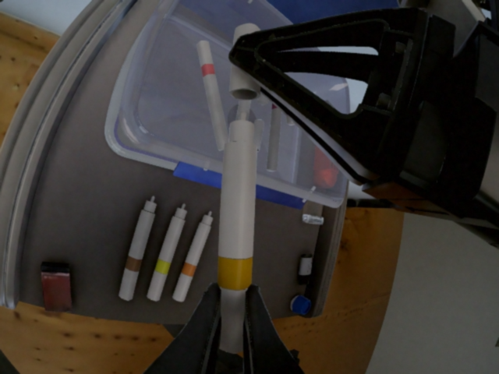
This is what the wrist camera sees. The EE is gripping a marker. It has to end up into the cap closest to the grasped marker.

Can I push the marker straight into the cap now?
No. Swing the marker's tail end 4° away from the viewer, pivoting on its leading end. Then slide it straight in.
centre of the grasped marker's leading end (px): x=242, y=111
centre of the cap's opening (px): x=244, y=94
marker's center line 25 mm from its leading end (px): x=239, y=168
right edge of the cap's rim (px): x=257, y=95
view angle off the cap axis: 66°
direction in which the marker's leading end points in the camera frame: [0.04, -0.99, 0.12]
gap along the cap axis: 8.0 mm
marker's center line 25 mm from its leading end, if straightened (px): x=239, y=168
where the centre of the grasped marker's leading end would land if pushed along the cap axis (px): x=243, y=94
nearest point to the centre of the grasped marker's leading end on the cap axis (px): x=243, y=111
